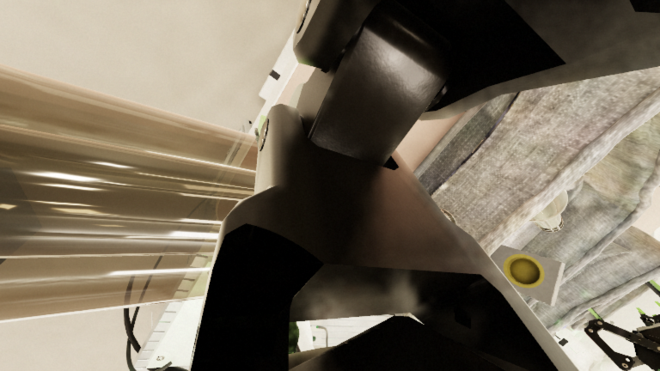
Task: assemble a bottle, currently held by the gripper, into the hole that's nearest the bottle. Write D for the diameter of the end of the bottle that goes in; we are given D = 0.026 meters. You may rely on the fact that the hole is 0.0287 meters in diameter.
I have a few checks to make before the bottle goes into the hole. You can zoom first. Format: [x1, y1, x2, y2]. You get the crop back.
[380, 130, 570, 320]
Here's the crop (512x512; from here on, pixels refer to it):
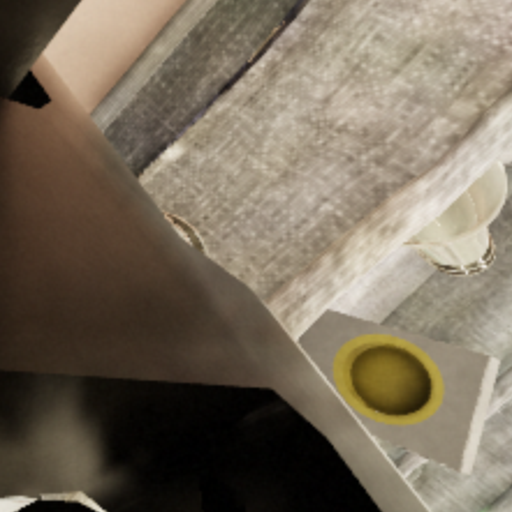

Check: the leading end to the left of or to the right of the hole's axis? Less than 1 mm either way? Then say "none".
right

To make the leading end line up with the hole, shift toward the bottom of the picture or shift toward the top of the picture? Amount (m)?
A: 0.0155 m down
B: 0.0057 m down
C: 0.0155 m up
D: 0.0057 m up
B

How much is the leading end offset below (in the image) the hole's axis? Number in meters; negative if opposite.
-0.0057

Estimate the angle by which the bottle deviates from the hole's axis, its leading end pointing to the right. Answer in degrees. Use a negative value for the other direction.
4

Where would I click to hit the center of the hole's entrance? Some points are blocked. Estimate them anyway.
(385, 378)

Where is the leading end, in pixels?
(159, 263)

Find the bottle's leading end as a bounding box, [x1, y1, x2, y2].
[113, 212, 213, 315]

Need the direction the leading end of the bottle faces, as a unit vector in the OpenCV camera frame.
[0.81, 0.16, 0.56]

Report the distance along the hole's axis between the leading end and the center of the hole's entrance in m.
Can't tell exactly when looking along the axis: probably 0.1550 to 0.1900 m. A look from the side would help.

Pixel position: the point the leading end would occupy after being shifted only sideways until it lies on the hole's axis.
(148, 290)

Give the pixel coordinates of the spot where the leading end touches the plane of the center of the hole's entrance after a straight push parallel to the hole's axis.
(391, 362)
